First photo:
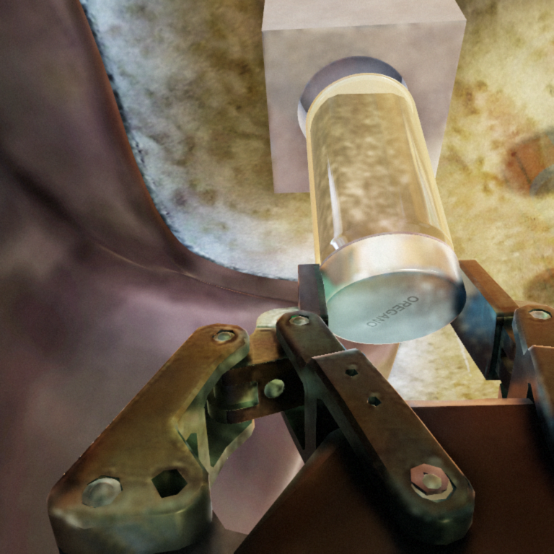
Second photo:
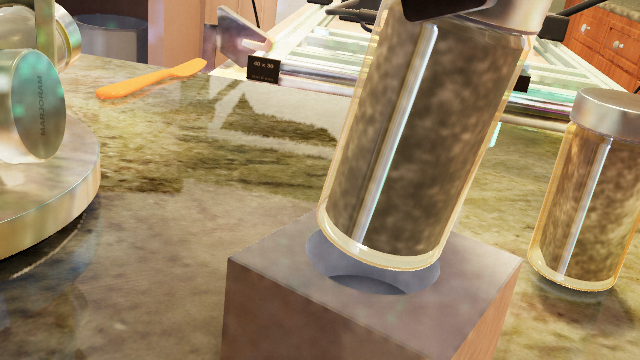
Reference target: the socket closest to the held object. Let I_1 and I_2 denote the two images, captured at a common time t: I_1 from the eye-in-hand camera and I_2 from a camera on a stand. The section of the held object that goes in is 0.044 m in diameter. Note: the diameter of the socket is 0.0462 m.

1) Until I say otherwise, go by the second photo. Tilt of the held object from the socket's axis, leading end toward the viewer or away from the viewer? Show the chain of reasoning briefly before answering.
If it were straight, the held object would be seen about 62° from end-on
It's seen about 61° from end-on
Its rear end leans 62 - 61 = 1° toward the viewer, so its leading end points away from the viewer
Final answer: Away

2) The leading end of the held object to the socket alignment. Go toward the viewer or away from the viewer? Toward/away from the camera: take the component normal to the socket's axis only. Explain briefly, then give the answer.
The second photo: leading end at [376, 234], socket at [372, 255]
The first photo: leading end at [359, 118], socket at [353, 111]
Let g be the gap along the axis, d the offset away from the second photo's camera, and s the offset to the right in the second photo
s ≈ 0.0 mm
In the second photo it looks 7.1 mm out along the axis: 0.87 g + 0.5 d = 7.1
In the first photo it looks 2.0 mm across the axis (right is positive): 0.97 d + 0.22 s = 2.0
Solving: g = 7.0 mm, d = 2.1 mm
Final answer: Toward

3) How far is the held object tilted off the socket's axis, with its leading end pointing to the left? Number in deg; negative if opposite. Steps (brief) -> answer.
Leading end at [376, 234]
50 mm back along its center line: [427, 99]
If it were straight, that would be at [403, 92]
The difference has a component of 24.4 px to the right
At about 3.3 px/mm, that's 24.4 / 3.3 = 7.4 mm
Its rear end leans asin(7.4 / 50) = 9° that way, so its leading end points to the left
Final answer: 9

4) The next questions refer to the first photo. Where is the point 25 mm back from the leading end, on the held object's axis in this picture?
[366, 160]

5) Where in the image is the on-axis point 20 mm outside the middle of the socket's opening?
[357, 137]

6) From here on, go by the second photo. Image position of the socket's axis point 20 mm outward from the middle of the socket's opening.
[382, 202]

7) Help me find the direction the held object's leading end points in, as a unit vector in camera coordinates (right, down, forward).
[-0.26, 0.86, 0.44]

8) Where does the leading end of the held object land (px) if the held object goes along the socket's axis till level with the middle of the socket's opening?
[373, 252]

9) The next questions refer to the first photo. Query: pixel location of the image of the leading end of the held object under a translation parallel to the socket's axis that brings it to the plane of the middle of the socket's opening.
[357, 109]

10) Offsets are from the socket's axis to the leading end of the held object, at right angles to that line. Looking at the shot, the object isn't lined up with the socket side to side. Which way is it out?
Right

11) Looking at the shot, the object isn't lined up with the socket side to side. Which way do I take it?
Left
